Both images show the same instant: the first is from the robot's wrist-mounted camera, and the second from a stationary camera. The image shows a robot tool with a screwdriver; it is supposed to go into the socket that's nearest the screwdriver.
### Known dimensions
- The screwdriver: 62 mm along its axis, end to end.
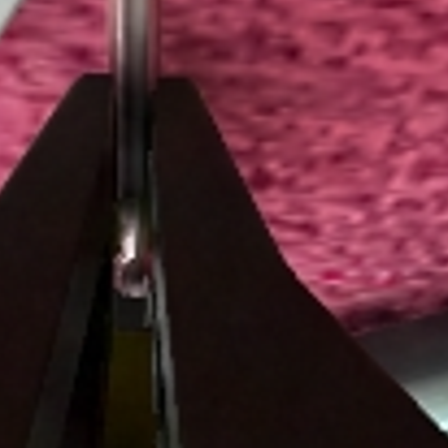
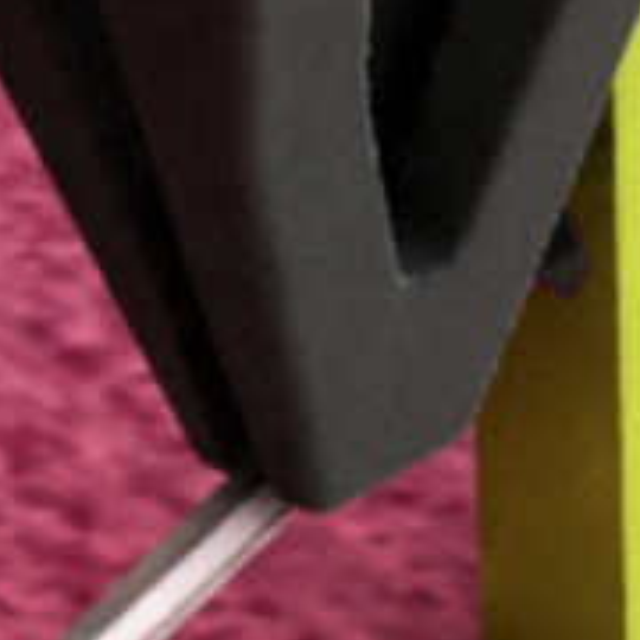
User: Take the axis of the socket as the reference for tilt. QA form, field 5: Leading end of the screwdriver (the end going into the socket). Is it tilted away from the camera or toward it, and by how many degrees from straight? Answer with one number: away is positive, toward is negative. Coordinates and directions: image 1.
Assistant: -13°
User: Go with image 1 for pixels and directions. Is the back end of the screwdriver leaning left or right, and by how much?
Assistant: Left, 5°
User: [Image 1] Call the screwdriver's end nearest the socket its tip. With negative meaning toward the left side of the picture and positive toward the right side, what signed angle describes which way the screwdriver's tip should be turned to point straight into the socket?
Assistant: -5°
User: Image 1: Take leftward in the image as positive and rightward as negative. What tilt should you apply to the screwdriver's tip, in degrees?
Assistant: 5°
